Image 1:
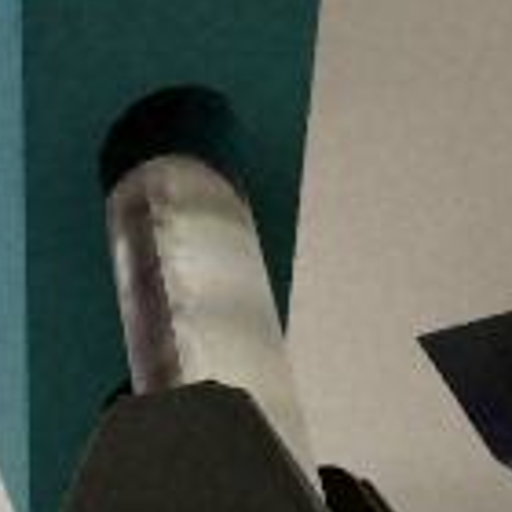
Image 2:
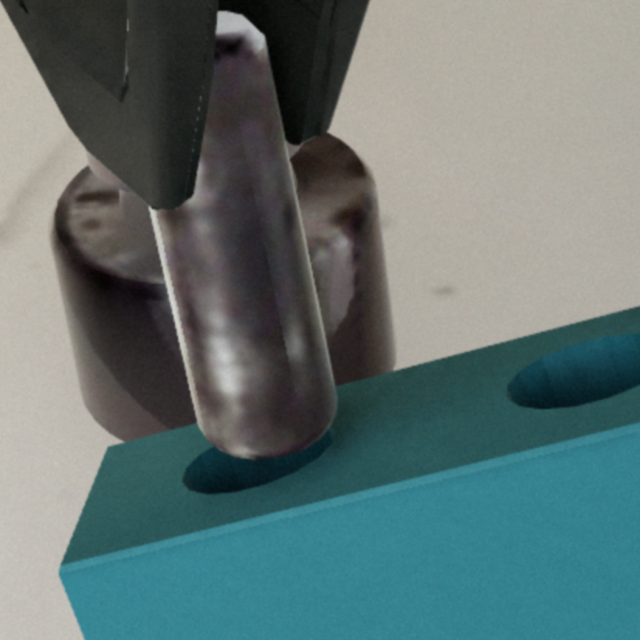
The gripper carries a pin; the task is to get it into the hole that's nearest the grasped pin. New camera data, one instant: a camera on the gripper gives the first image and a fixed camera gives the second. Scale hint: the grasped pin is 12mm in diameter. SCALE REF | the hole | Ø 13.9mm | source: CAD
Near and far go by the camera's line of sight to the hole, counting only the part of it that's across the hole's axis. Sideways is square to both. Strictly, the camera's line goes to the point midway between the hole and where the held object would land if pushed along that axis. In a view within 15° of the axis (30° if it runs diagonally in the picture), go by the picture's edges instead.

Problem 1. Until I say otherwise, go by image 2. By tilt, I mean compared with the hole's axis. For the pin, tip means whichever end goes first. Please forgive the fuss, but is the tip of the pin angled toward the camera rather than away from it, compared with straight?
No

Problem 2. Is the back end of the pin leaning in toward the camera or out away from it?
toward

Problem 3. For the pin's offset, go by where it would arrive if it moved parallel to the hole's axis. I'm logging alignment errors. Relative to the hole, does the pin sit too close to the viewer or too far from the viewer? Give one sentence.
It sits too close to the viewer.

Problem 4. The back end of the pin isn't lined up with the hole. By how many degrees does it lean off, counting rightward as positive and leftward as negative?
+8°

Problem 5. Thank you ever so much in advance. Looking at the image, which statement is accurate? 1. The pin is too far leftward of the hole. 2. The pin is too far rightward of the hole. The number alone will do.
2

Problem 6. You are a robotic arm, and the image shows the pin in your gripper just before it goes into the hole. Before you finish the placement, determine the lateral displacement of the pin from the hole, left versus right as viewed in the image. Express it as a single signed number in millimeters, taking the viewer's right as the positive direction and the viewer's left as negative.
+1.9 mm
